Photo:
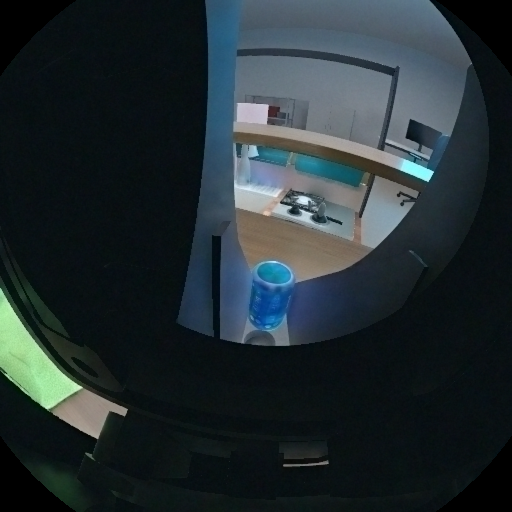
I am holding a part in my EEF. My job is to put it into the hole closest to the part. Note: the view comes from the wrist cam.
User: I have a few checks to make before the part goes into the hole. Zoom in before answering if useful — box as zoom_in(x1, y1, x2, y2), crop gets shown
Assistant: zoom_in(210, 280, 340, 410)
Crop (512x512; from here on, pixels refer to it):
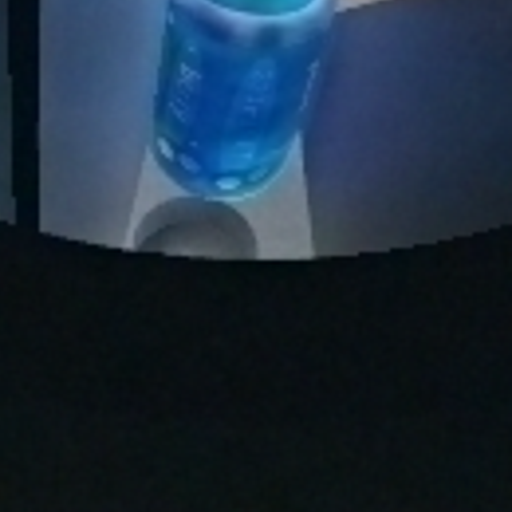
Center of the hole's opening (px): (196, 250)
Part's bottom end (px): (216, 147)
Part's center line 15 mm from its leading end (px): (232, 81)
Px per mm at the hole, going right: 5.5
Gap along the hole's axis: 34.4 mm
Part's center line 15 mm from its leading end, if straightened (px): (228, 86)
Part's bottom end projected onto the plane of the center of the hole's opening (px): (197, 248)
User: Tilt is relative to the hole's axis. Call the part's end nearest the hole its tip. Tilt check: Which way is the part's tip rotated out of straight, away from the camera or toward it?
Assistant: The tip is rotated 4.2° toward the camera.
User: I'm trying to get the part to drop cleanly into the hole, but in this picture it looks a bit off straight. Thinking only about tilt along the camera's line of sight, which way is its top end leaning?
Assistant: Away from the camera
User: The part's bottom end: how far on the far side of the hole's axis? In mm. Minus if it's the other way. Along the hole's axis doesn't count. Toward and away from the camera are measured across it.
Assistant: 0.4
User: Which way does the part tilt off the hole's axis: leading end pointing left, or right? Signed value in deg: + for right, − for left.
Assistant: -1.4
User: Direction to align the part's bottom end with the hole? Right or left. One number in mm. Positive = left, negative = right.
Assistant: 0.2
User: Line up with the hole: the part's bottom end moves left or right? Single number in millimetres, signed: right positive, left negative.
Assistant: -0.2
